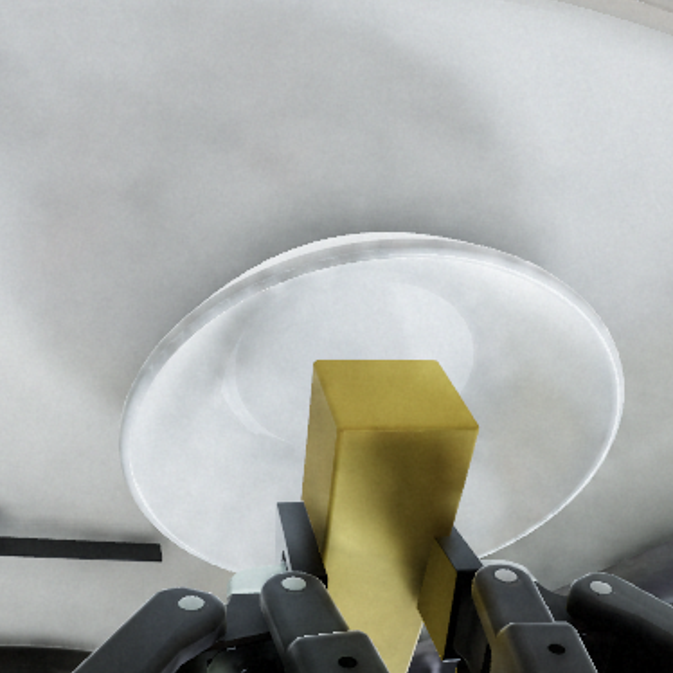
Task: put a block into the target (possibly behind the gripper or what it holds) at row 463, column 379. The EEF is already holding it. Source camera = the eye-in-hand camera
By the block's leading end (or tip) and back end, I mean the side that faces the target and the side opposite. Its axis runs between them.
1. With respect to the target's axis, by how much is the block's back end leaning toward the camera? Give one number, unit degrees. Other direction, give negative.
13.1
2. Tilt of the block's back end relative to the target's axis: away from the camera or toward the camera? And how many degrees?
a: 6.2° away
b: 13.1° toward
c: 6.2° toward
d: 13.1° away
b
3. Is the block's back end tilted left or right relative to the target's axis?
right
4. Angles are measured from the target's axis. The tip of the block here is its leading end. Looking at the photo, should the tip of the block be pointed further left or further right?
It should be pointed further right.
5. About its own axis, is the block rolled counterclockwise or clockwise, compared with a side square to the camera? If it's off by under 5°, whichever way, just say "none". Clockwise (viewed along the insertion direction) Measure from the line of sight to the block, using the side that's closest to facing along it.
clockwise
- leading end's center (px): [355, 503]
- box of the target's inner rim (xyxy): [133, 260, 606, 582]
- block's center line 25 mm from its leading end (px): [374, 575]
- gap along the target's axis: 11.3 mm
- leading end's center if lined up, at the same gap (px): [386, 498]
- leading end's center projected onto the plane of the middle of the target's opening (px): [349, 468]
